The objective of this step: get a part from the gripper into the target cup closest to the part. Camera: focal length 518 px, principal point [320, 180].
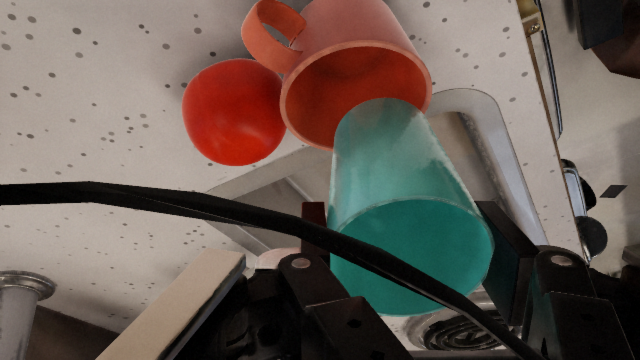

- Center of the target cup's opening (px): [356, 104]
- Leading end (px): [382, 139]
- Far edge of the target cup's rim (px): [366, 148]
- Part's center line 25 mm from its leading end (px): [390, 178]
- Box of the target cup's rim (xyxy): [285, 47, 426, 149]
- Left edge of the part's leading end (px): [334, 148]
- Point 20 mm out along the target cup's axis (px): [363, 143]
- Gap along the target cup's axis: 10 mm
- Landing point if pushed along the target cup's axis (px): [377, 119]
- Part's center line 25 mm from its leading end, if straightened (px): [393, 191]

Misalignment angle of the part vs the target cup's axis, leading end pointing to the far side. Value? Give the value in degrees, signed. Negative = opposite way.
17

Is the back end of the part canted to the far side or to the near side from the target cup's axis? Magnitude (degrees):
17° to the near side

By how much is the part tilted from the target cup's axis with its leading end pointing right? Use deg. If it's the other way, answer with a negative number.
1

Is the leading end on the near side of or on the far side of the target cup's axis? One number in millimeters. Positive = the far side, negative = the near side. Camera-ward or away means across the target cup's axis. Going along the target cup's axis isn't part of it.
11

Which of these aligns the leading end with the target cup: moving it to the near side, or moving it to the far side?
Near side
